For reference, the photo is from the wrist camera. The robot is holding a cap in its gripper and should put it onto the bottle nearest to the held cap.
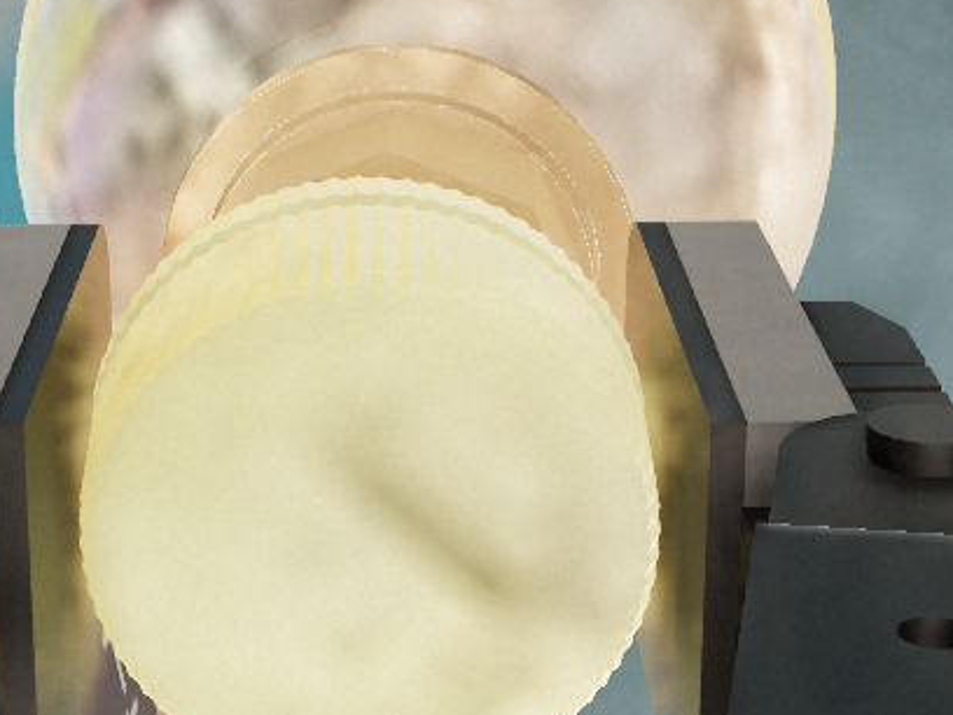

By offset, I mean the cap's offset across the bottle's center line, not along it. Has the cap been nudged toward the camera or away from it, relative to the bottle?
Toward it
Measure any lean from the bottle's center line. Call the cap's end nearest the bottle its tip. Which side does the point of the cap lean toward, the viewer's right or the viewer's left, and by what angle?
The viewer's left, 4°
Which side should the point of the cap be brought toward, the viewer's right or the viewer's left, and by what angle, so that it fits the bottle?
The viewer's right, 4°
